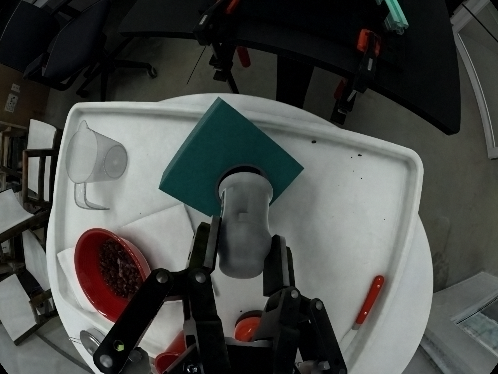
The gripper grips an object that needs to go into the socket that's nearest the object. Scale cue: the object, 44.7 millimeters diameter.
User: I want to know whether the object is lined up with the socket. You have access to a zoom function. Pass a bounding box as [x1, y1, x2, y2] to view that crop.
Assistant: [180, 110, 370, 300]
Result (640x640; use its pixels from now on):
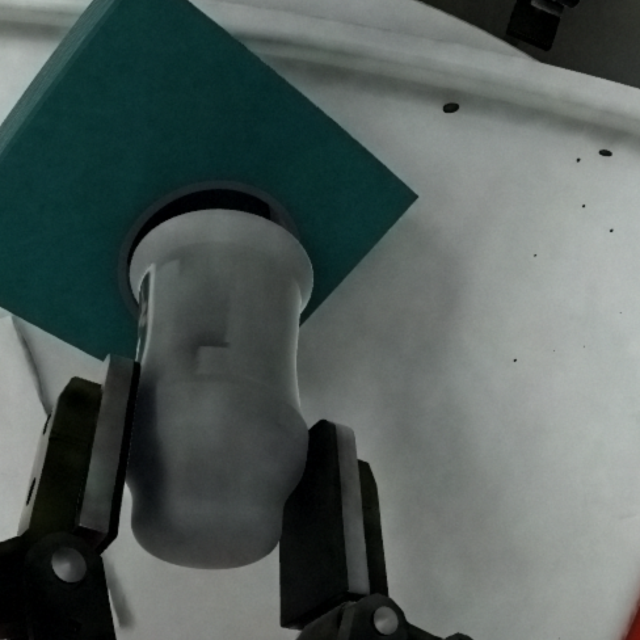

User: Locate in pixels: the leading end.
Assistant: (221, 277)

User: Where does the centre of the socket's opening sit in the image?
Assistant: (211, 267)

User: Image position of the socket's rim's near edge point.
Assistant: (181, 196)

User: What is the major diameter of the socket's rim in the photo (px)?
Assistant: 170

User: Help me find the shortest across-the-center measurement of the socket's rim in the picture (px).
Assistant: 144

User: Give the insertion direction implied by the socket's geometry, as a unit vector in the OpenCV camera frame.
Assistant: [-0.23, -0.48, 0.85]

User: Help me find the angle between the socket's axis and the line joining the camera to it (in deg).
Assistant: 32

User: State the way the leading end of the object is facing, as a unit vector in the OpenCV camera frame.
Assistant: [0.03, -0.70, 0.72]

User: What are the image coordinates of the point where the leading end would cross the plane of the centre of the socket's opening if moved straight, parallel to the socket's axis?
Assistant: (209, 248)

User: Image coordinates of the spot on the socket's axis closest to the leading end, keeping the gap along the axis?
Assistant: (223, 297)

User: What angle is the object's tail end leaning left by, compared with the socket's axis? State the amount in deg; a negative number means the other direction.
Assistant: +19

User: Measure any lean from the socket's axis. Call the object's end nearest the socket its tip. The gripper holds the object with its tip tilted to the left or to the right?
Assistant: The tip is tilted to the right.

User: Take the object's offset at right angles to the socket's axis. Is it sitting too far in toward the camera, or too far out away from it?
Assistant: Too far in toward the camera

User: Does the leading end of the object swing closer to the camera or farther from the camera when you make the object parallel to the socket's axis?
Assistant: Farther

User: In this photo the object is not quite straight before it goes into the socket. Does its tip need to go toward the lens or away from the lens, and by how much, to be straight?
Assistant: Away from the lens, 9°

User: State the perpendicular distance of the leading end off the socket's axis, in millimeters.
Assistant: 6
